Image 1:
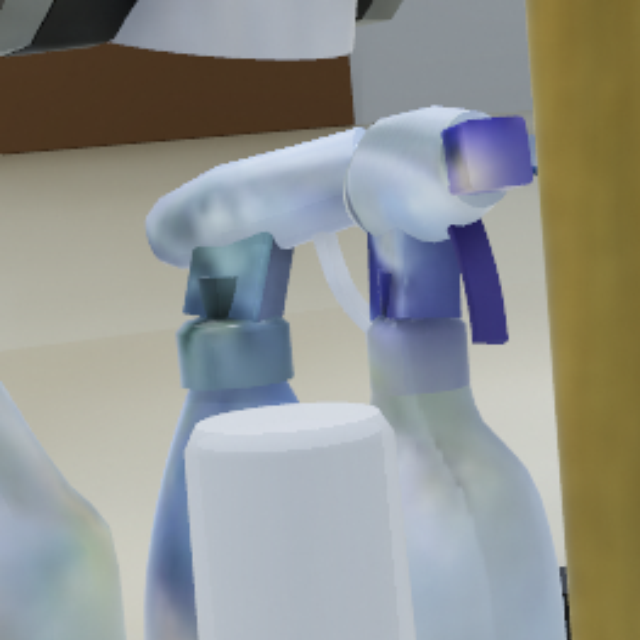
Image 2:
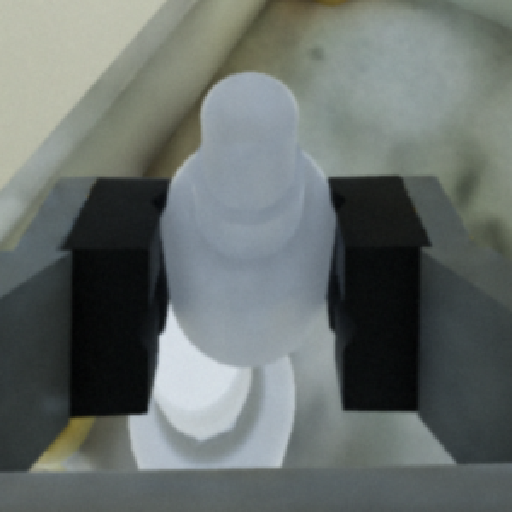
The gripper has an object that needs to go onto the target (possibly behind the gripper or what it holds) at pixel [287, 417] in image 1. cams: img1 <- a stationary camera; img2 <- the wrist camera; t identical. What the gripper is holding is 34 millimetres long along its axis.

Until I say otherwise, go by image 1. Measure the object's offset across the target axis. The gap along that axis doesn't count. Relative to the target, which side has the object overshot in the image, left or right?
Left
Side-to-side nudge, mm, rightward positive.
3.2 mm
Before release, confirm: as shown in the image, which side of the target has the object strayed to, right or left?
Left
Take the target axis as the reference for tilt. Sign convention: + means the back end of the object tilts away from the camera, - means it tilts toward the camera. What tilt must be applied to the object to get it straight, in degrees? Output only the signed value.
+8
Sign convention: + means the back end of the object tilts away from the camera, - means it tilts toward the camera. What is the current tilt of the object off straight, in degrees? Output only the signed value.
-8
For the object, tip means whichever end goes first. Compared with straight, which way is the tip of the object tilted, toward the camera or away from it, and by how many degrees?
Away from the camera, 8°
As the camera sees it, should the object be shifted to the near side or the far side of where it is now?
the far side
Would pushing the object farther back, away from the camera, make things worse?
No
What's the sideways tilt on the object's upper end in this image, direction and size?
Right, 8°
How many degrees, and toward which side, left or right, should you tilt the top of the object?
8 degrees, left
